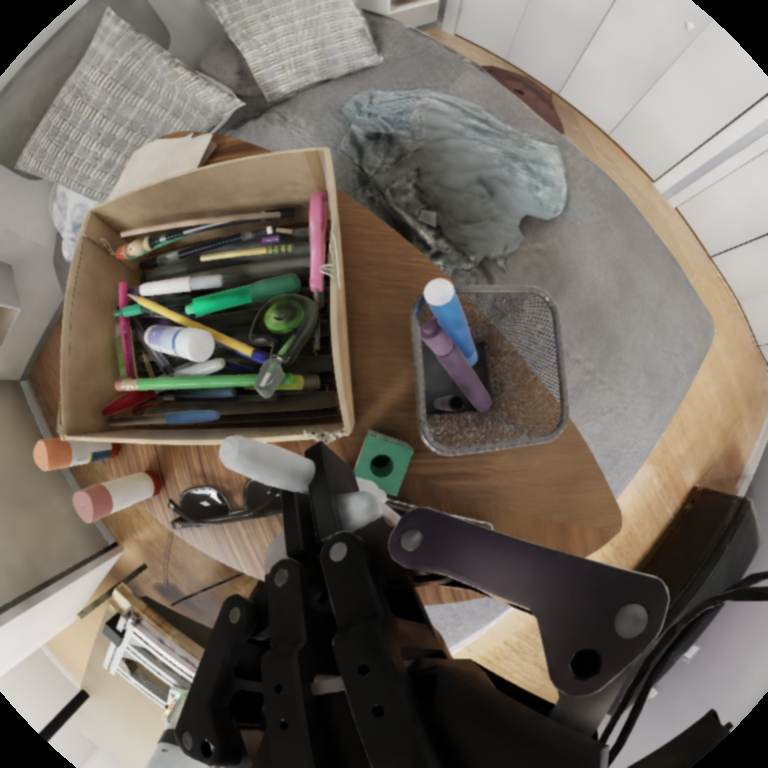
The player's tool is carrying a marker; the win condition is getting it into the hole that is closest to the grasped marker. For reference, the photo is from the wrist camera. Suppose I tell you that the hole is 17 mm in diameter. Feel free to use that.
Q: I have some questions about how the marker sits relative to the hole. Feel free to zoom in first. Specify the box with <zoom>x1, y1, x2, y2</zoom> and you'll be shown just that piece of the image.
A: <zoom>320, 450, 420, 550</zoom>
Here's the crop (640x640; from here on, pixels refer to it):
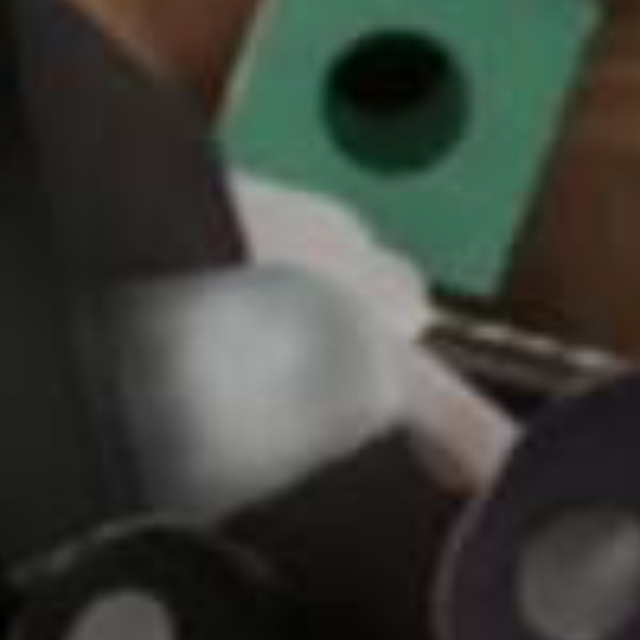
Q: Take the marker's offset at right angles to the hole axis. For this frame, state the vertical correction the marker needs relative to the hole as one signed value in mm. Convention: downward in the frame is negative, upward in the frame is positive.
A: +4.8 mm
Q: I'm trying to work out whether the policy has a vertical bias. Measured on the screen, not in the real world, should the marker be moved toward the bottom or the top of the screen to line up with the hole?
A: Top
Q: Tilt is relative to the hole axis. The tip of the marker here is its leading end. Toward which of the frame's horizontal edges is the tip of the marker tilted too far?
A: Toward the bottom edge
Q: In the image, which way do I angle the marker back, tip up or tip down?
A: Tip up
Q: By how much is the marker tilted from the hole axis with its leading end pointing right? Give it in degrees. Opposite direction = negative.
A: 23
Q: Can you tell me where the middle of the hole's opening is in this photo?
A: (395, 103)
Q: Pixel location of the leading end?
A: (422, 316)
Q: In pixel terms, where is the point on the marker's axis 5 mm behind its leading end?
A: (400, 311)
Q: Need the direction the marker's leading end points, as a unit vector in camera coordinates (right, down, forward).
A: [0.35, 0.40, 0.85]
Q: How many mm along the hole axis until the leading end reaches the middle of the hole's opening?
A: Unclear from nearly end-on: about 61 to 86 mm. A look from the side would help.
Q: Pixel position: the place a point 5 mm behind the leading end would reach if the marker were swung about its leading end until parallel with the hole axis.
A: (425, 333)
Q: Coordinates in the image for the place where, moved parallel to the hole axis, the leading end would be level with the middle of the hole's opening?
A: (390, 144)
